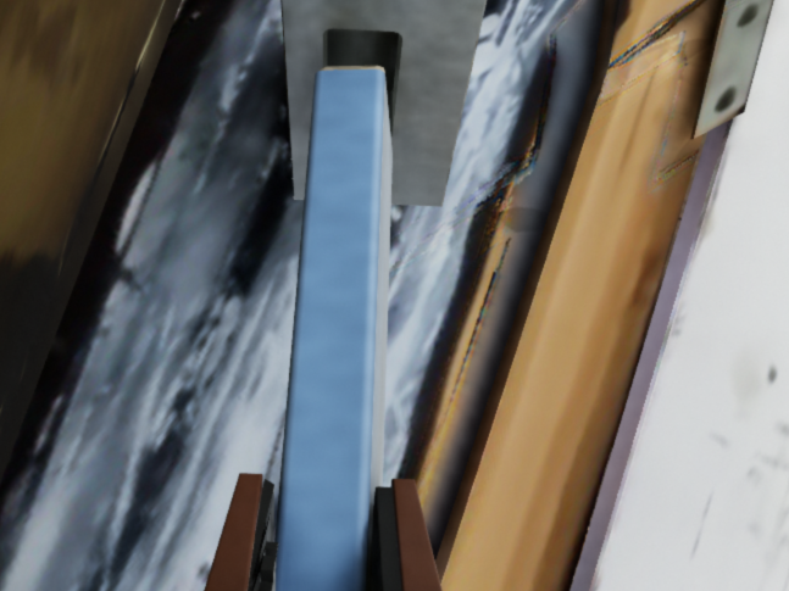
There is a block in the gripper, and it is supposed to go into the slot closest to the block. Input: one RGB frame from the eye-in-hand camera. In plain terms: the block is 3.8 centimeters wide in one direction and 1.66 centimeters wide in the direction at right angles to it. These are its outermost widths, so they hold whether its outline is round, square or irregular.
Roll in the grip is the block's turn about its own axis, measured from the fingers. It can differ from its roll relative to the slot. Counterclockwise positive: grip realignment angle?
-9°

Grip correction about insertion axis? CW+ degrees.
+9°

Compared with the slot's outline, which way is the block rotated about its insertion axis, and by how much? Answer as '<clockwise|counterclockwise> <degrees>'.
counterclockwise 7

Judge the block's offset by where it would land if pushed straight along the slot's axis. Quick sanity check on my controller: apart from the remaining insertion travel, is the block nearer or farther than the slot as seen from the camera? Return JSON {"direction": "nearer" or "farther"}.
{"direction": "farther"}

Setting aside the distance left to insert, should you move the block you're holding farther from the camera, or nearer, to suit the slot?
Nearer

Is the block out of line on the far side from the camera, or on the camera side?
On the far side from the camera, 2 mm.

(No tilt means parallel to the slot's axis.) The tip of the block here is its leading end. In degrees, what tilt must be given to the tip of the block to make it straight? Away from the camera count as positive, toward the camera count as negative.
+5°

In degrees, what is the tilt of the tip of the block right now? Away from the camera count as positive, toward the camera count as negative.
-5°

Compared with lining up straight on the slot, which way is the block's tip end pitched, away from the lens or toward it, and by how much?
Toward the lens, 5°
